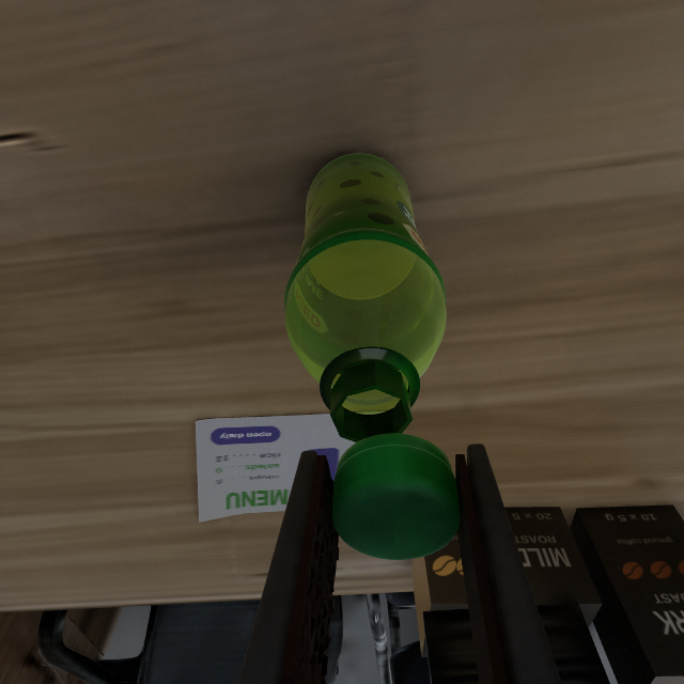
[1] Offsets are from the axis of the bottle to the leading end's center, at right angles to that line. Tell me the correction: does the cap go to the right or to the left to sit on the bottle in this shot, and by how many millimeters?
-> To the left, 4.8 millimeters
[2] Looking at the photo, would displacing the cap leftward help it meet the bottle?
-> Yes
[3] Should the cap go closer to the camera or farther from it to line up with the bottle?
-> Farther
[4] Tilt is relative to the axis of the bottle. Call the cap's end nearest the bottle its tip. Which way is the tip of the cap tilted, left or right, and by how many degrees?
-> Right, 3 degrees
